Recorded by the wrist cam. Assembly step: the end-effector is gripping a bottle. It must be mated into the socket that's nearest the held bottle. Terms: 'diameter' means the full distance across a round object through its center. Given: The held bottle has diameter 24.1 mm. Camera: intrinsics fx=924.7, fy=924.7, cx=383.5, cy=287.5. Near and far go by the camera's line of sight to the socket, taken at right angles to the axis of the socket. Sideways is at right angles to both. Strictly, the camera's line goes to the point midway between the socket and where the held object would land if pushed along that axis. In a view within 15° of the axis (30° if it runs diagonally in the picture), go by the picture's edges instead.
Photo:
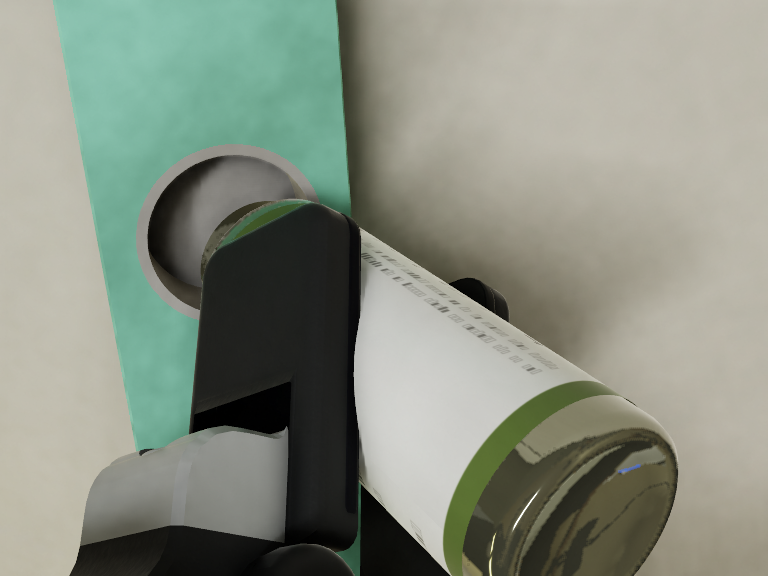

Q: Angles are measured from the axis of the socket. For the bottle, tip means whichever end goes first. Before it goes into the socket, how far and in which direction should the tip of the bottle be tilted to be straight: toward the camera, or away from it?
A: 11° away from the camera

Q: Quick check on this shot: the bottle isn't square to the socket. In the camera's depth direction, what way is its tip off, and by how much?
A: Toward the camera, 11°

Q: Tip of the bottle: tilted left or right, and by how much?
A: Left by 11°

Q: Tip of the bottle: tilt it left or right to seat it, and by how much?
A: Right by 11°

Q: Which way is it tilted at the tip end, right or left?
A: left

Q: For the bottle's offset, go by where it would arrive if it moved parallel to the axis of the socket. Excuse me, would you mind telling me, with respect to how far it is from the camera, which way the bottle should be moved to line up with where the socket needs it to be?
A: Nearer the camera

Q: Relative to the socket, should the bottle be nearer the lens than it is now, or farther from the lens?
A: Nearer

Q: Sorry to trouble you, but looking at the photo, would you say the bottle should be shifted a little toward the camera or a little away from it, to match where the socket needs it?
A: toward

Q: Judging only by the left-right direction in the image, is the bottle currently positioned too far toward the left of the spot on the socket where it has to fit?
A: No
